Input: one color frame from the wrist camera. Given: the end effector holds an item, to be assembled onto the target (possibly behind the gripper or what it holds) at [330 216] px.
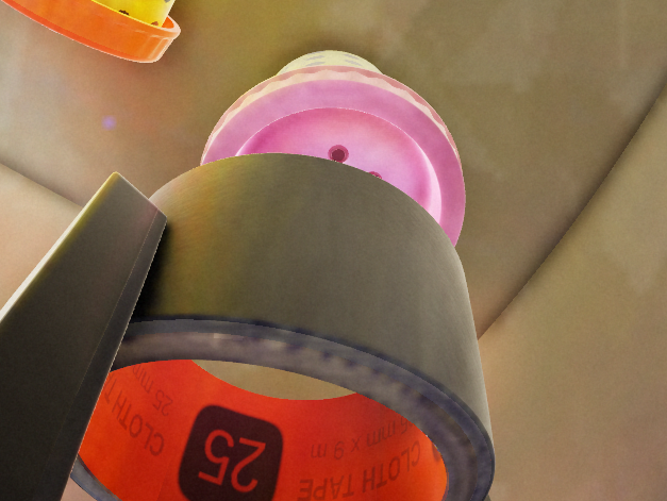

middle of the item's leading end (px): (287, 310)
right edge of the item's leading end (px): (462, 324)
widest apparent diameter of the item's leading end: 349 px
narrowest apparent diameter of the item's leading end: 260 px
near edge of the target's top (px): (338, 81)
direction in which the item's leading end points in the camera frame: [0.17, -0.47, 0.87]
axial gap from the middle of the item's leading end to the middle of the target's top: 30.8 mm
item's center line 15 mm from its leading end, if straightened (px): (276, 395)
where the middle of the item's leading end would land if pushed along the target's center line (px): (300, 200)
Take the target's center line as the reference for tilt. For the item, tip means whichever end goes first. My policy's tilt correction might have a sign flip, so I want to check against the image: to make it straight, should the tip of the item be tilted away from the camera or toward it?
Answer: The tip should be tilted away from the camera.
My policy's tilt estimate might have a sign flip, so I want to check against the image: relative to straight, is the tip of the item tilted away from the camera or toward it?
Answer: The tip is tilted toward the camera.
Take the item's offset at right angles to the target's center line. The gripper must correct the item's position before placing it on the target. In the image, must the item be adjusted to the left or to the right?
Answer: To the right
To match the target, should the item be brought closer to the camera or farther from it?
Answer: Farther
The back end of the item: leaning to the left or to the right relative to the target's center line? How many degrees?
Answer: 3 deg left
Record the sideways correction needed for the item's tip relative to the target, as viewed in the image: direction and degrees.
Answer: Left, 3°
